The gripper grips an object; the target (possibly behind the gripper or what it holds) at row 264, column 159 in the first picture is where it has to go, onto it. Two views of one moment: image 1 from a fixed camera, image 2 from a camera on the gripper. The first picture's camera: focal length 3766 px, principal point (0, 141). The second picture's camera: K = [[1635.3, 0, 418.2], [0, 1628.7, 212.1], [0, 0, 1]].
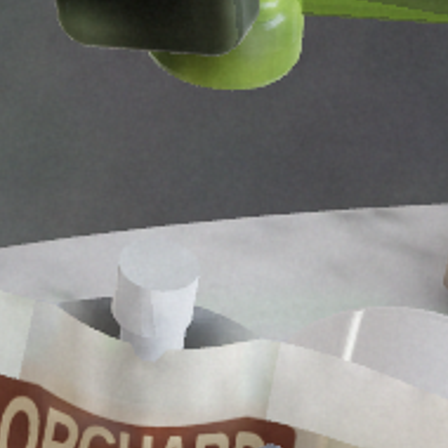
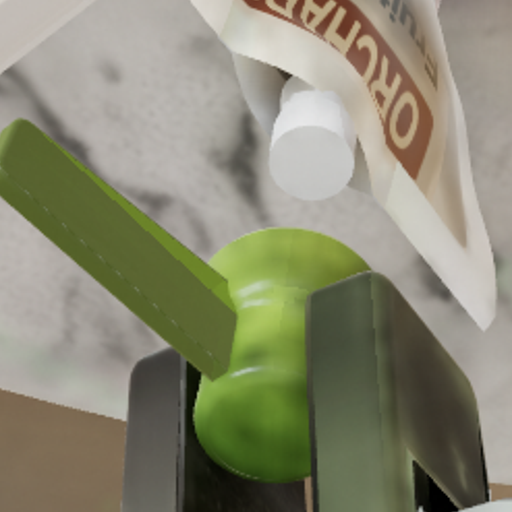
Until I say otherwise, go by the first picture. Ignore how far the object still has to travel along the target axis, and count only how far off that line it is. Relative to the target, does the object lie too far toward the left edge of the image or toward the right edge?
It lies too far toward the right edge.
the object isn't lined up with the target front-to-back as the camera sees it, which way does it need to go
back, away from the camera
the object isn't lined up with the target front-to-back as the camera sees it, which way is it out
forward, toward the camera
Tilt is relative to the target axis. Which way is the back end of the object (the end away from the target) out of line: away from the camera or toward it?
Away from the camera
